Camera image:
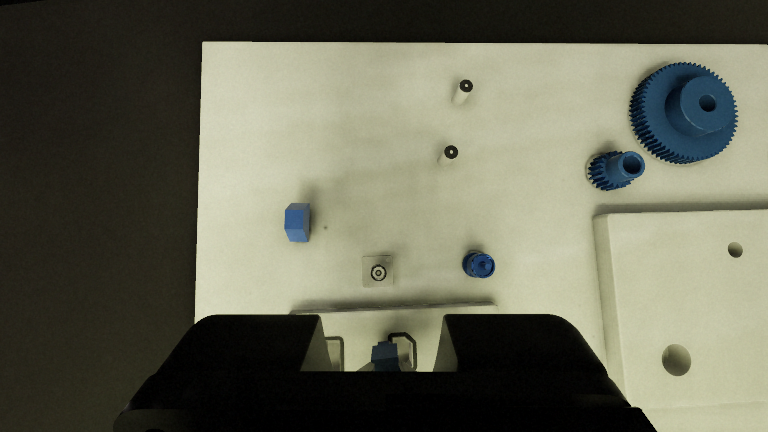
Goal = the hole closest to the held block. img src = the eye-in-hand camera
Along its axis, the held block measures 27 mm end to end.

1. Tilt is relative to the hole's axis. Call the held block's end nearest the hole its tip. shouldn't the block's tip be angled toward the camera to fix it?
no

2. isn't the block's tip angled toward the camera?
yes

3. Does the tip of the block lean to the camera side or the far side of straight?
It leans to the camera side, by 4°.

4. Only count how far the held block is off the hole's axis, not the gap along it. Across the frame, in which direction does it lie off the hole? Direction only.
left

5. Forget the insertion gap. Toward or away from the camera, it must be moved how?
Away from the camera

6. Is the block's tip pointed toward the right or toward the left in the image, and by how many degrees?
Toward the right, 5°

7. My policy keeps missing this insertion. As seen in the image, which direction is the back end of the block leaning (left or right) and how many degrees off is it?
Left, 5 degrees
